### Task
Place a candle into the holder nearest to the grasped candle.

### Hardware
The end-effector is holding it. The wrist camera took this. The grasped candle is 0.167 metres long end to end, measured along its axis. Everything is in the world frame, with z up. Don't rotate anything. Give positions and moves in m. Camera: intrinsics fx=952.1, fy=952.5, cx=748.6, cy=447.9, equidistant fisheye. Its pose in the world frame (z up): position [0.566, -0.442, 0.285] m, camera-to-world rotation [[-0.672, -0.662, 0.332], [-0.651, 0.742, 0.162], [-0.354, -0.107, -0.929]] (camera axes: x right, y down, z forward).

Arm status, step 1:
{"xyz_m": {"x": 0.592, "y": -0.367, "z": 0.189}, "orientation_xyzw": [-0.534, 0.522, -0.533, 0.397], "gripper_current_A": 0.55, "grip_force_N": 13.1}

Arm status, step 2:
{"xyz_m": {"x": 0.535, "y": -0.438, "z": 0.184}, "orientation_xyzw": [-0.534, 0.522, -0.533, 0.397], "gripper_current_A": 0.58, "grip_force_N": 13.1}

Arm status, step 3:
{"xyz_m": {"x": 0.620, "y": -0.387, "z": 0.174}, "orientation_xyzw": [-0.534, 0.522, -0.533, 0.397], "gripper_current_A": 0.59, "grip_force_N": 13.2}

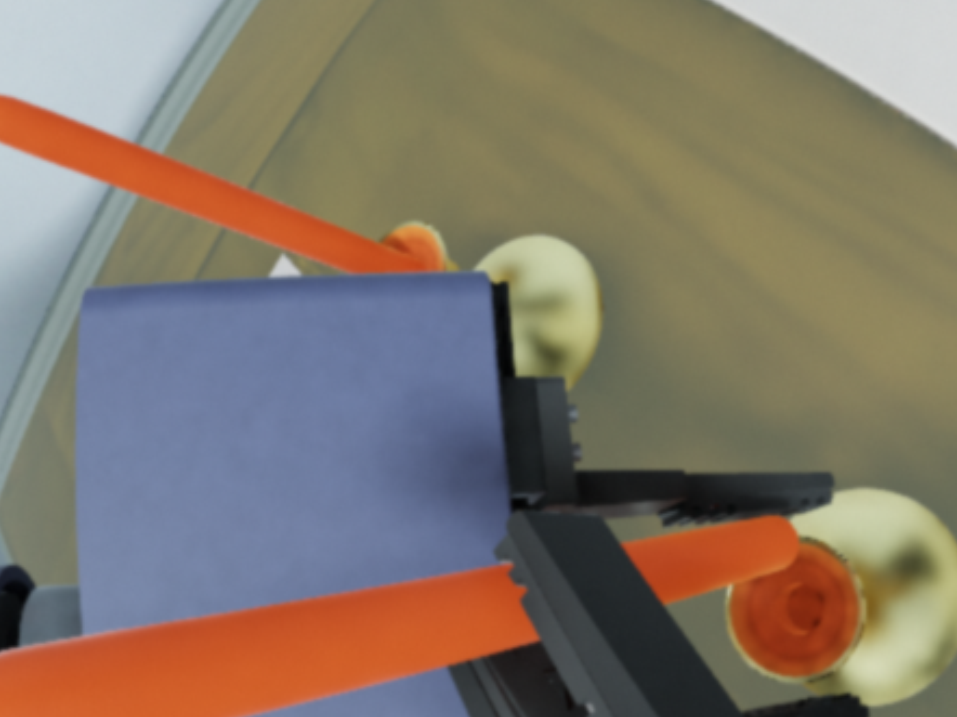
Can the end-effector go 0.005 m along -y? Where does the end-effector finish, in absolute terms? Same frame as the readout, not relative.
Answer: {"x": 0.620, "y": -0.392, "z": 0.174}
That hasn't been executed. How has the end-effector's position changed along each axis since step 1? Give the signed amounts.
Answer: {"x": 0.028, "y": -0.020, "z": -0.015}
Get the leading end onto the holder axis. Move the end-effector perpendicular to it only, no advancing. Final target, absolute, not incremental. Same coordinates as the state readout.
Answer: {"x": 0.612, "y": -0.373, "z": 0.174}
